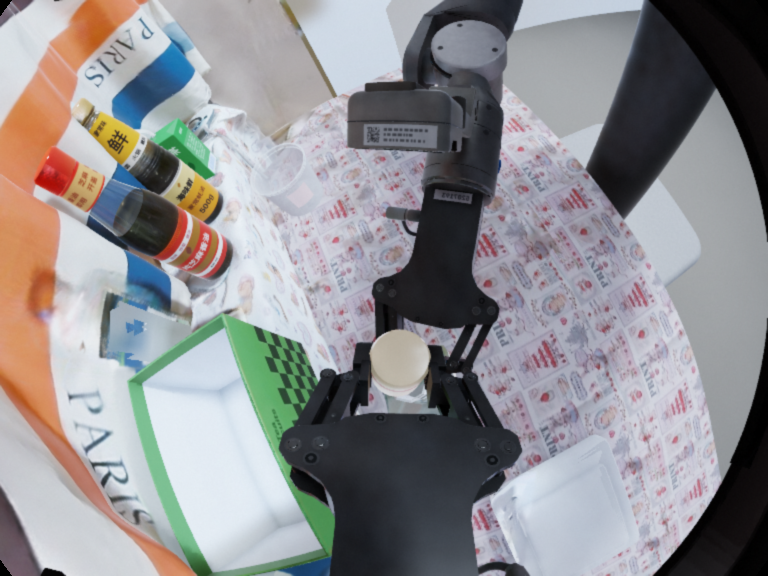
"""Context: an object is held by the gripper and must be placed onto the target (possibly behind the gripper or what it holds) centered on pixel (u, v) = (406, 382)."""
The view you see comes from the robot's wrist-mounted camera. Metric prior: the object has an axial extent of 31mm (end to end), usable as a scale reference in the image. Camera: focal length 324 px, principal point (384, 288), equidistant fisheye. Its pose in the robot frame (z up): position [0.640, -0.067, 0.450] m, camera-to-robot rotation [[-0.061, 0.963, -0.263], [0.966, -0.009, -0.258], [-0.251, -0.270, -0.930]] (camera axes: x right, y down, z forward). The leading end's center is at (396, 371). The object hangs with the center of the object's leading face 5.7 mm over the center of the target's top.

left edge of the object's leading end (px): (370, 369)
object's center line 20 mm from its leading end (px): (399, 362)
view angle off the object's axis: 12.8°
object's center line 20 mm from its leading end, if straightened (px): (388, 370)
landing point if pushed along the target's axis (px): (398, 371)
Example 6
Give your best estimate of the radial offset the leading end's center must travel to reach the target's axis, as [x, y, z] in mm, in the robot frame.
[6.5, 5.3, 0.0]
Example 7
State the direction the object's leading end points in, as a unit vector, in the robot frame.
[0.21, -0.25, -0.95]
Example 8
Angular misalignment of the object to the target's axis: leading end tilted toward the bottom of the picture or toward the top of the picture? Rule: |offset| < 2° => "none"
down
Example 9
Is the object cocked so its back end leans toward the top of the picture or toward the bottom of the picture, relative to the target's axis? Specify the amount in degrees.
up, 10.9°
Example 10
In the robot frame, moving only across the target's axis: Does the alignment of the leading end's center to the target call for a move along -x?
no
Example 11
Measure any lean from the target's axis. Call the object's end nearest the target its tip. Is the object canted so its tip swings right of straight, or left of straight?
Left
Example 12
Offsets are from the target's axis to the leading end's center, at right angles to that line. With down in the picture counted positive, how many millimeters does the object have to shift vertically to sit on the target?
6.8 mm
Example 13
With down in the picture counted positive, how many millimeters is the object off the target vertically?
-6.8 mm
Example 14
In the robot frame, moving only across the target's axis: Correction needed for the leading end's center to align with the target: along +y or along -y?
+y
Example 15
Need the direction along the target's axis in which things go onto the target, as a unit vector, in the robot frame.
[0.00, 0.00, -1.00]
